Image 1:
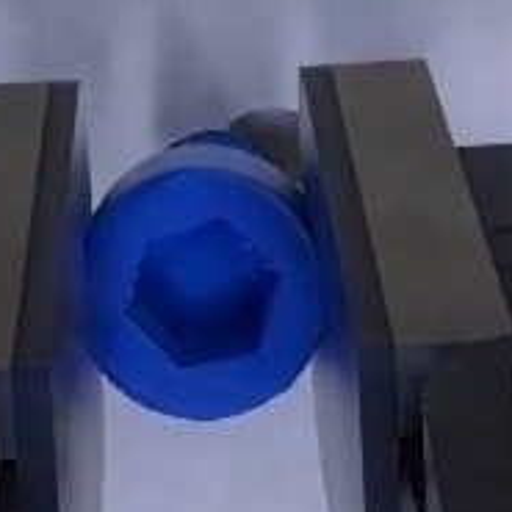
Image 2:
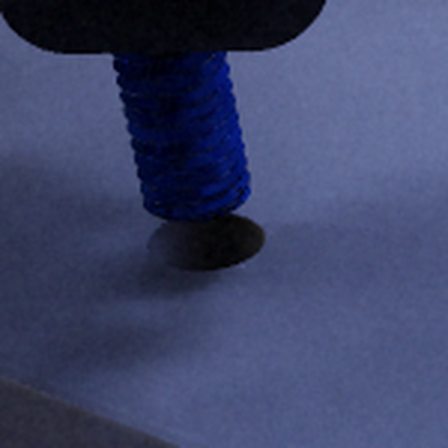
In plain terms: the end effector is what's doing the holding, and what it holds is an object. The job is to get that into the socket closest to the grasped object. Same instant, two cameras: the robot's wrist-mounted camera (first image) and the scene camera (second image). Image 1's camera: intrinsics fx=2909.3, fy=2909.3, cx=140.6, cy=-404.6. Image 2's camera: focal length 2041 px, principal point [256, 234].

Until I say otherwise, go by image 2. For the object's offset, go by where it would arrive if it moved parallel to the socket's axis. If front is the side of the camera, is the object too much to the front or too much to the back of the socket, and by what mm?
Too much to the front, 3.6 mm.

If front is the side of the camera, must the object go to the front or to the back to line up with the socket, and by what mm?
To the back, 3.6 mm.

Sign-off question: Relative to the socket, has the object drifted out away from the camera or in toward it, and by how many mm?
In toward the camera, 3.6 mm

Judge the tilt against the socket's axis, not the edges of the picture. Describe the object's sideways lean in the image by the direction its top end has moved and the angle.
Left, 6°

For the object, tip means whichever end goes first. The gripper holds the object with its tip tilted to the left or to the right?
The tip is tilted to the right.
